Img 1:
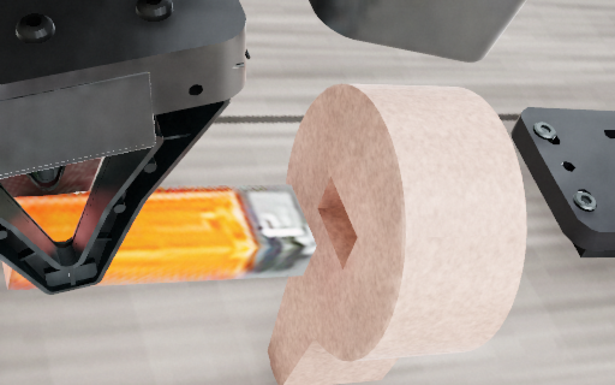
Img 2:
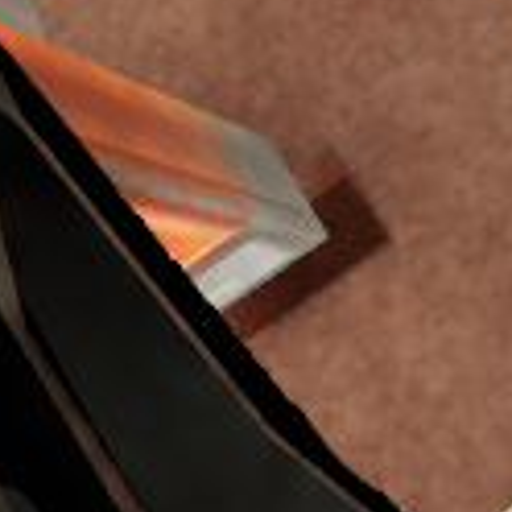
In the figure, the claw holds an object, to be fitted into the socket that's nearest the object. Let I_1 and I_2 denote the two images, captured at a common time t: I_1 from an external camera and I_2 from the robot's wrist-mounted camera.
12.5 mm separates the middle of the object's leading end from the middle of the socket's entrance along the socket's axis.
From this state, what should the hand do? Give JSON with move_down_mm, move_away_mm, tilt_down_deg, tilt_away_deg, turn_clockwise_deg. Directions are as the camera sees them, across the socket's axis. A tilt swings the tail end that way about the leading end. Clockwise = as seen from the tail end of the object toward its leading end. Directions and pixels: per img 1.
{"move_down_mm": -1.6, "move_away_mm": 1.4, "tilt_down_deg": 0, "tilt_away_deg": 1, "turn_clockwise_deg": 0}
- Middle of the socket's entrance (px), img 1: [336, 222]
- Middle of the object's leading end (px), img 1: [296, 229]
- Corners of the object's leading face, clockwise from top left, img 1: [291, 184], [316, 245], [302, 275], [278, 214]
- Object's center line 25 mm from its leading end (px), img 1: [209, 232]
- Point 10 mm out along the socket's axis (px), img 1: [303, 223]
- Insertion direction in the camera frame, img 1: [0.91, -0.01, 0.41]
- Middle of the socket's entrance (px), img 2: [275, 252]
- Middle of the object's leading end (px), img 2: [210, 250]
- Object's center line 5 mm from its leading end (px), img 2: [188, 245]
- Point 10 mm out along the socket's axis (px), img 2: [238, 241]
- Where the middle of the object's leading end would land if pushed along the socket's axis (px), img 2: [258, 264]
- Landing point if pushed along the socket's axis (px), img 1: [339, 228]
